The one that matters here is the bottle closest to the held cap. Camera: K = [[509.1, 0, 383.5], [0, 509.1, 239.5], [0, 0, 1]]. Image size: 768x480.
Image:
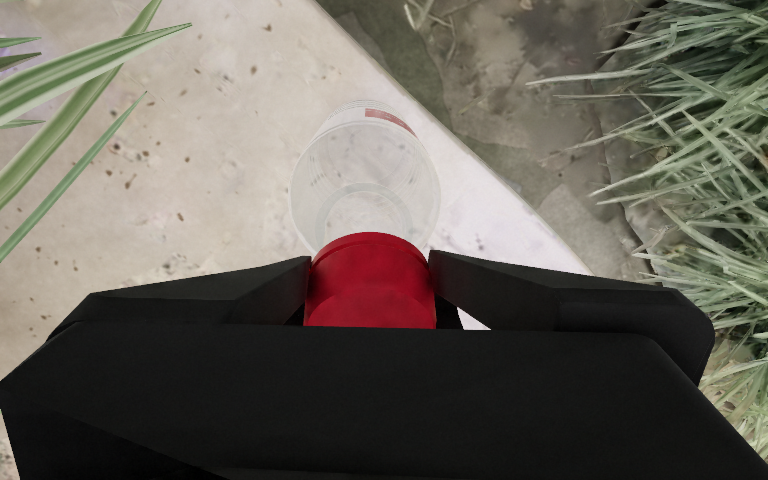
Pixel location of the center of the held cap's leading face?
[369, 278]

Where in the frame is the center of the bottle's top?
[363, 247]

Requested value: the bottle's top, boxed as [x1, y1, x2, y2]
[322, 208, 404, 285]

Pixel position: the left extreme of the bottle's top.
[322, 247]

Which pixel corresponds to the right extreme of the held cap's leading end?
[430, 278]

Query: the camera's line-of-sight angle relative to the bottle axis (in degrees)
20 degrees

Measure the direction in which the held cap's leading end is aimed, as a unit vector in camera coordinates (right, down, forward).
[-0.03, -0.64, 0.76]

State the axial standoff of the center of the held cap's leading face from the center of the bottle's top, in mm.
23.8 mm

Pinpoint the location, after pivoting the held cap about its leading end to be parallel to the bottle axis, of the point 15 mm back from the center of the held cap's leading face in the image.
[369, 304]

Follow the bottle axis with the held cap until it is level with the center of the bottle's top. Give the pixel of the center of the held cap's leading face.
[369, 247]

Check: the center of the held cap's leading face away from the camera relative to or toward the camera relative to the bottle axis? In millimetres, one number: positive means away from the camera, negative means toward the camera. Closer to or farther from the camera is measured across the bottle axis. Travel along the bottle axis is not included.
-0.1

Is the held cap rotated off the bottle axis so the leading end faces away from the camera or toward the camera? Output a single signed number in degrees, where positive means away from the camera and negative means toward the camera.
-21
